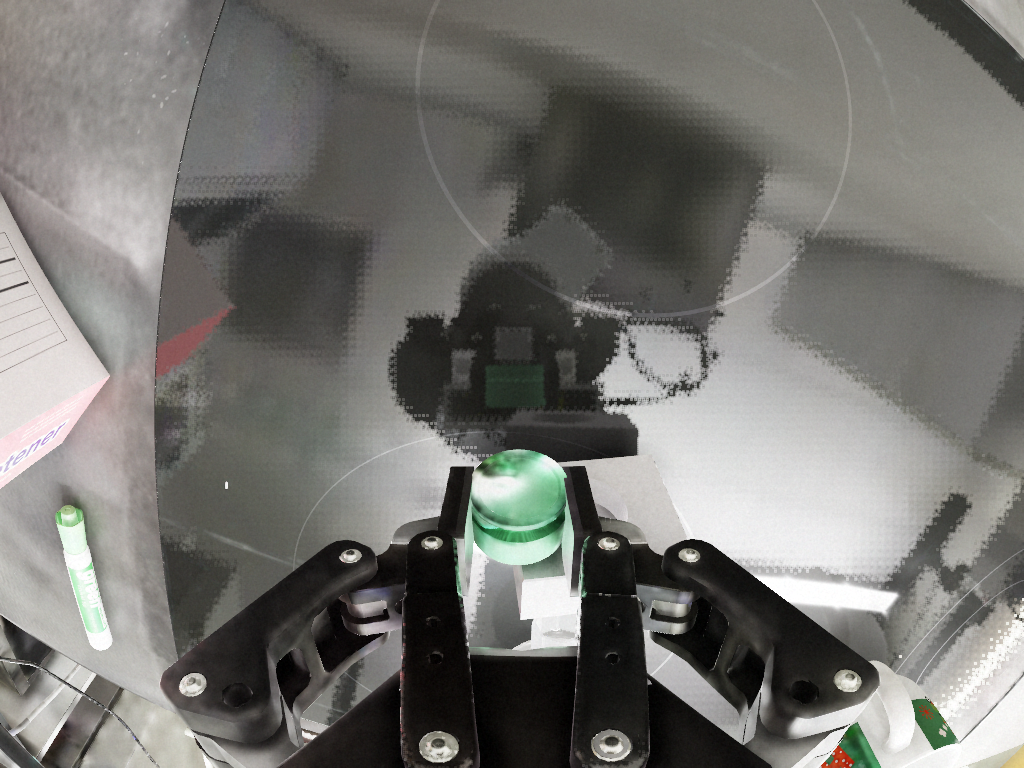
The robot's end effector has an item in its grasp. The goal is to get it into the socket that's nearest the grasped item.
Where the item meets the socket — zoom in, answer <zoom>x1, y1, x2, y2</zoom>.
<zoom>380, 390, 720, 730</zoom>
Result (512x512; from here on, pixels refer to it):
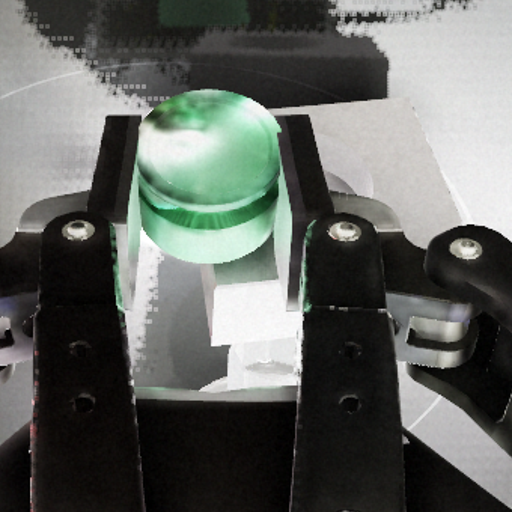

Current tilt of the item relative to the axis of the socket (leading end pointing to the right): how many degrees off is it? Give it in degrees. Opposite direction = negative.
1

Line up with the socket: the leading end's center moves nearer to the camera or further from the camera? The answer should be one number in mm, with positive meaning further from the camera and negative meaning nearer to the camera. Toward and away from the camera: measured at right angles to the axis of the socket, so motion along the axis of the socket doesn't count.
12.5

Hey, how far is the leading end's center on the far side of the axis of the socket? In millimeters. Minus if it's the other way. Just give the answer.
-12.5

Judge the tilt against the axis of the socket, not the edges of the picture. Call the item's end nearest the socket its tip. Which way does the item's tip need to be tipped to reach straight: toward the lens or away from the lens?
Toward the lens, by 3°.

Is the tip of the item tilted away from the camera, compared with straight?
Yes

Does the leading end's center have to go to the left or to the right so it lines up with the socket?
right

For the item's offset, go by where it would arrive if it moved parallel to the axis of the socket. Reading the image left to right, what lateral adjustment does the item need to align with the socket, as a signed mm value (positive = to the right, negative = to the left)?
+20.3 mm
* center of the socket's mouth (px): (303, 181)
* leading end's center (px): (208, 203)
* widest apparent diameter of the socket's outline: 140 px
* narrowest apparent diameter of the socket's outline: 105 px
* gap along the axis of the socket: 4.5 mm
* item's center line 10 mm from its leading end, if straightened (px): (209, 172)
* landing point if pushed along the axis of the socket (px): (207, 216)
